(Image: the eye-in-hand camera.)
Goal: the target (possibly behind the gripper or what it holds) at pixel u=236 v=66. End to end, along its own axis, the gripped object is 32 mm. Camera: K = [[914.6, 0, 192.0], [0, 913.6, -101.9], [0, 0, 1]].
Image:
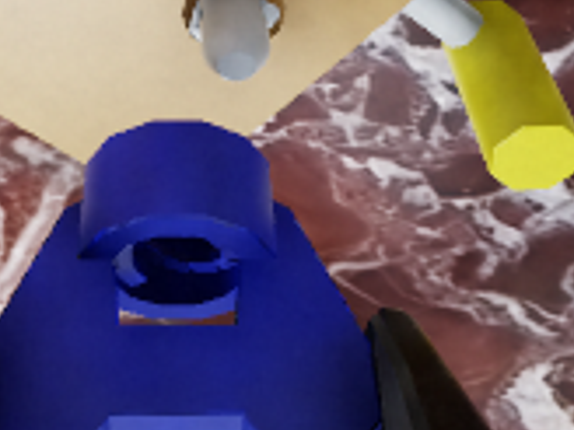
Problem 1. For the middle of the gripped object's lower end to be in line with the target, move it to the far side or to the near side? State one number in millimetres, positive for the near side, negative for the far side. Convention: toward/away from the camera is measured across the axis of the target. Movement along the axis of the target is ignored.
2.9
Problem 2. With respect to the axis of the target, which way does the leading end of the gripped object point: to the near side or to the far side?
Near side
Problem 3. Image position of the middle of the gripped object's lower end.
(177,173)
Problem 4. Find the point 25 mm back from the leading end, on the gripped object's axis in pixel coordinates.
(176,397)
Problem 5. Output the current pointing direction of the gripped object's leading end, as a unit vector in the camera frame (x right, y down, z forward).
[-0.01, -0.63, 0.78]
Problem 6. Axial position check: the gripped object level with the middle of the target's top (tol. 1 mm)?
No
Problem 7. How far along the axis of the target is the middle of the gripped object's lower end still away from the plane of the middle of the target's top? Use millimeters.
15.3 mm
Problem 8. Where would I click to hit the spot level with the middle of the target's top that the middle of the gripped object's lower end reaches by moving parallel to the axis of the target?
(179,84)
